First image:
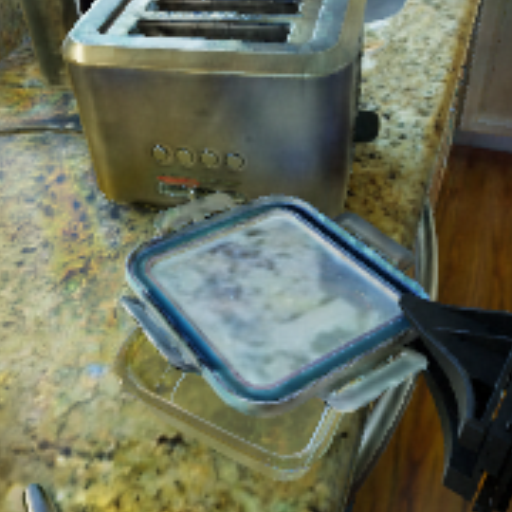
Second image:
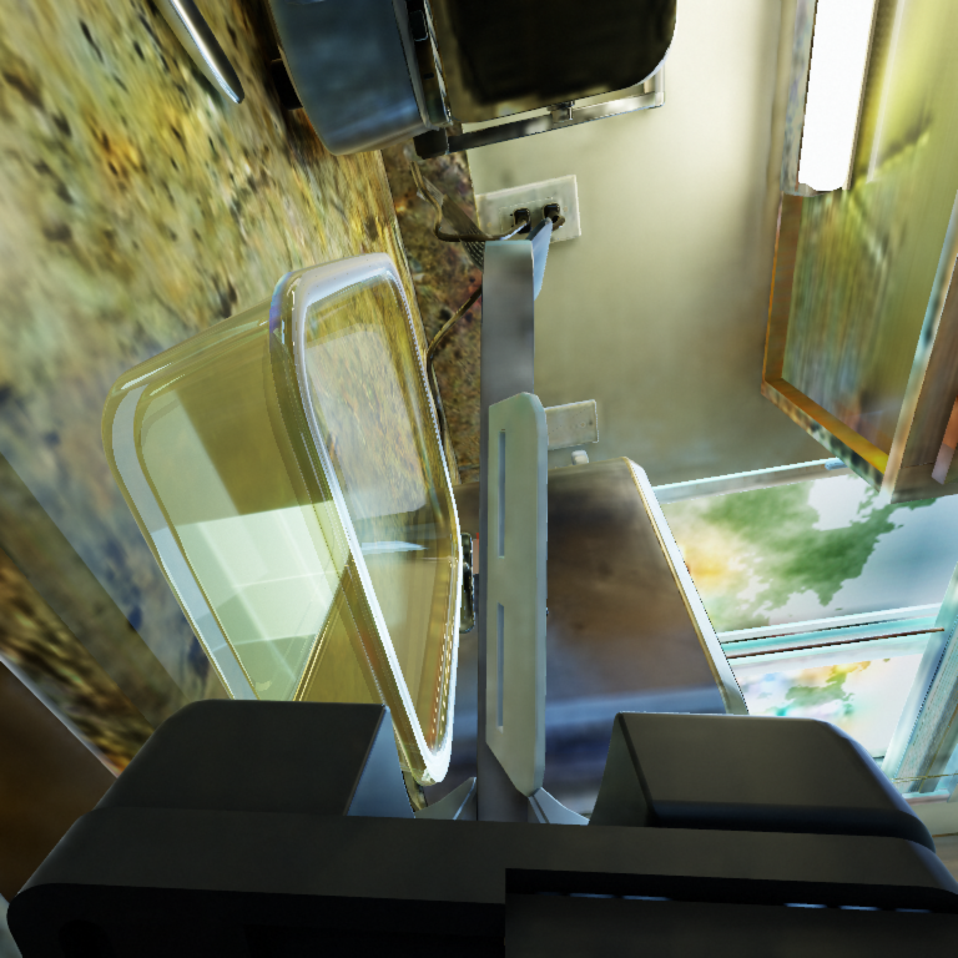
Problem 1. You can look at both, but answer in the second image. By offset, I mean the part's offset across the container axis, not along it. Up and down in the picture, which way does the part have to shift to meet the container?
Up
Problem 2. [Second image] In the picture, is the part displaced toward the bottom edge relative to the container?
Yes
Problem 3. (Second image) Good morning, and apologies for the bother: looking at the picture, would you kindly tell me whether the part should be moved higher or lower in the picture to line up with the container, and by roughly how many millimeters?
Higher, by 25.3 mm
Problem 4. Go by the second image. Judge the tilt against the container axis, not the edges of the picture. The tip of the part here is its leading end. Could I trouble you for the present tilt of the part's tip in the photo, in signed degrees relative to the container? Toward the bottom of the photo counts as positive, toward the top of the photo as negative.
-10°
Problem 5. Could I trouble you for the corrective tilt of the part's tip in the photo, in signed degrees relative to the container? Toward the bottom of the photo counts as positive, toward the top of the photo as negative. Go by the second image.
+10°
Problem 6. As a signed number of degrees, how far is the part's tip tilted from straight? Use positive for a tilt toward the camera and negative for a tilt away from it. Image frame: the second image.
+3°
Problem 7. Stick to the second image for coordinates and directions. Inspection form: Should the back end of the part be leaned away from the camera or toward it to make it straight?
The back end should be leaned 3° toward the camera.
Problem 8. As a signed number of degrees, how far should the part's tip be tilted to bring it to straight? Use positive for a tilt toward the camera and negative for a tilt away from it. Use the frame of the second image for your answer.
-3°
